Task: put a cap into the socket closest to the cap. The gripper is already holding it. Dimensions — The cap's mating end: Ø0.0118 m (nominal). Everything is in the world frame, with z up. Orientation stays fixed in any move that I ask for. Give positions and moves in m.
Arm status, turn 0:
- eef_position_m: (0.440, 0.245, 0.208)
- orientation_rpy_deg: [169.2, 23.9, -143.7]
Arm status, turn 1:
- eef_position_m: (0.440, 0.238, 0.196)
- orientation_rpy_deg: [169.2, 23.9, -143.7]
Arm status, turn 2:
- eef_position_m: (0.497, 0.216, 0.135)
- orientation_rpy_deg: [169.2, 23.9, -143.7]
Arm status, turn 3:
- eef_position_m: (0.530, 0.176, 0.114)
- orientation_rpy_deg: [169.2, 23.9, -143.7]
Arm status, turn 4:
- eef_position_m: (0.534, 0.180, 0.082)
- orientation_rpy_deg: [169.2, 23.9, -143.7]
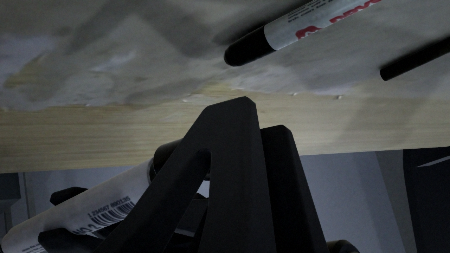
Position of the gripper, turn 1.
(0.440, 0.238, 0.196)
